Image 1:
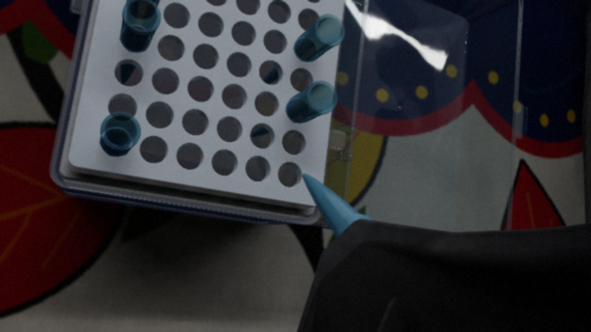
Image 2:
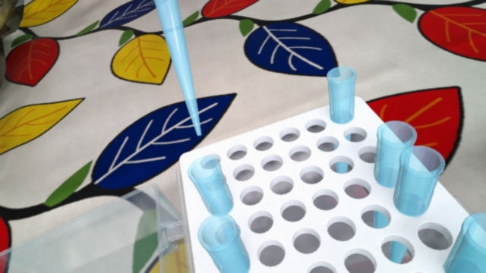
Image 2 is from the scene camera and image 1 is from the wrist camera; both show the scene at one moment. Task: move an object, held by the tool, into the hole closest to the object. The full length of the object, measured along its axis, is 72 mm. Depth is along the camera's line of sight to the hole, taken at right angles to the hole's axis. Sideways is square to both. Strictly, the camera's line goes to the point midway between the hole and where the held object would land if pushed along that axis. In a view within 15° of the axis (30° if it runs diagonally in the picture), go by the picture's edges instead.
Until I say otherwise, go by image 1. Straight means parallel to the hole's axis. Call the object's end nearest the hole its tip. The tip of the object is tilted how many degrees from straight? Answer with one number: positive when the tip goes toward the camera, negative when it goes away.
-15°
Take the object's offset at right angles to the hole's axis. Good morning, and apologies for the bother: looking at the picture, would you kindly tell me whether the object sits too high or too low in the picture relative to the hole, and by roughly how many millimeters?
Too low, by 1 mm
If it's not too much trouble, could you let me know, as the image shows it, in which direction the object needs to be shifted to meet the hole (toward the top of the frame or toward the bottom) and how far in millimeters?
Toward the top of the frame, 1 mm
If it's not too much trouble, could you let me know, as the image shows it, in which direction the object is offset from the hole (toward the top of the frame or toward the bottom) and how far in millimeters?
Toward the bottom of the frame, 1 mm
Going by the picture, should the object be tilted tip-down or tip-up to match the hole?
tip-down
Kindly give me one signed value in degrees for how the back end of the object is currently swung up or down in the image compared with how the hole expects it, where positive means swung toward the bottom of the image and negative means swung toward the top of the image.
+16°
